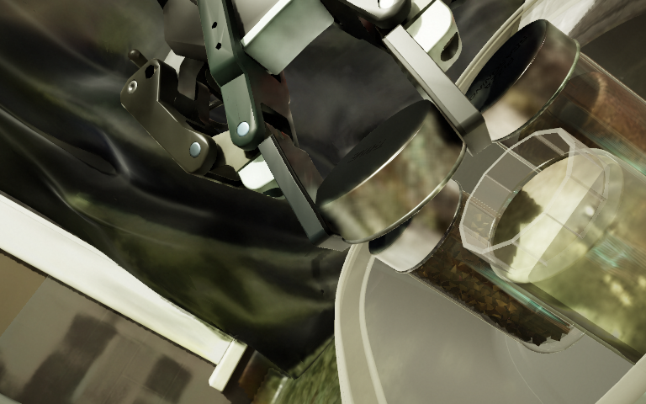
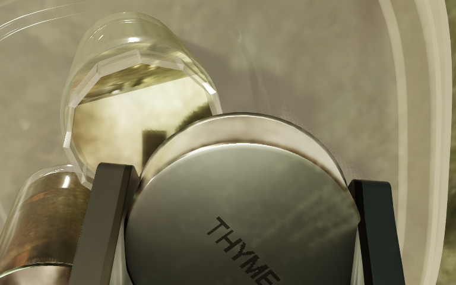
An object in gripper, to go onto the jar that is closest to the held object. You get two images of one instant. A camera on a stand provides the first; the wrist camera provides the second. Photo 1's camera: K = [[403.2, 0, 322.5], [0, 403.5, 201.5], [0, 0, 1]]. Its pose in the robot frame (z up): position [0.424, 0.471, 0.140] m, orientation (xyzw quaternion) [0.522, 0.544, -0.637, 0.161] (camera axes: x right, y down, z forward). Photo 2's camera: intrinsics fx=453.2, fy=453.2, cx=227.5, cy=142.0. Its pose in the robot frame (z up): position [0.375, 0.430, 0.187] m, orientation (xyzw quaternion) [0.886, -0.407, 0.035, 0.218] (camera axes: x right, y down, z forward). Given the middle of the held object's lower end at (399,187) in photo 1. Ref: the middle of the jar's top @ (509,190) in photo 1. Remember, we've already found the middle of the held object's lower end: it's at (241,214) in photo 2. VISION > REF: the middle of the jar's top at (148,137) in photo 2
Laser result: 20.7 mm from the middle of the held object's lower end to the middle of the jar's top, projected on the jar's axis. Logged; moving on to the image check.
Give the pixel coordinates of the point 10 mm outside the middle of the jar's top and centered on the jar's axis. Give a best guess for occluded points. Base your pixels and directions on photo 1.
(479,169)

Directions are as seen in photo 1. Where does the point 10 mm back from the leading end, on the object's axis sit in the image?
(377,162)

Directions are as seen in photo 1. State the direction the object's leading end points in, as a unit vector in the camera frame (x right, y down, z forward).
[0.68, 0.70, 0.22]

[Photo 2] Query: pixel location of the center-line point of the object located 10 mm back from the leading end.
(242,240)

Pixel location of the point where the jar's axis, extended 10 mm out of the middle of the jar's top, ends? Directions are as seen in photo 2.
(152,154)

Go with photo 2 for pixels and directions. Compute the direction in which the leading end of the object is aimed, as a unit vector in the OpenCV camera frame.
[0.02, -0.35, 0.94]

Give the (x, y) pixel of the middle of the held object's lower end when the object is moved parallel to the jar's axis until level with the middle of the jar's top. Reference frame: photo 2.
(219,172)

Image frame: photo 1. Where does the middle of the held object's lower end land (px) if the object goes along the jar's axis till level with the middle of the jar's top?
(456,224)

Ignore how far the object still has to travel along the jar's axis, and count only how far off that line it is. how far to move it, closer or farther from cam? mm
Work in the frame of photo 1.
closer, 12 mm

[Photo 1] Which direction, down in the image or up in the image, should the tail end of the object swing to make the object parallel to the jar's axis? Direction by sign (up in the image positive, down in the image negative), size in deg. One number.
-14.6

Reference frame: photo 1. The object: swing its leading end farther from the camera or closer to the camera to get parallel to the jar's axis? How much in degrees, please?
2.5 degrees closer

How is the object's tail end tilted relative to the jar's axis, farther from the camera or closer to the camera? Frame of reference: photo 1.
Closer

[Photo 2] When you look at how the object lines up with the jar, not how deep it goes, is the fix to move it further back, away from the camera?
No

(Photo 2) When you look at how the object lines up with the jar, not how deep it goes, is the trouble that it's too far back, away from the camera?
Yes
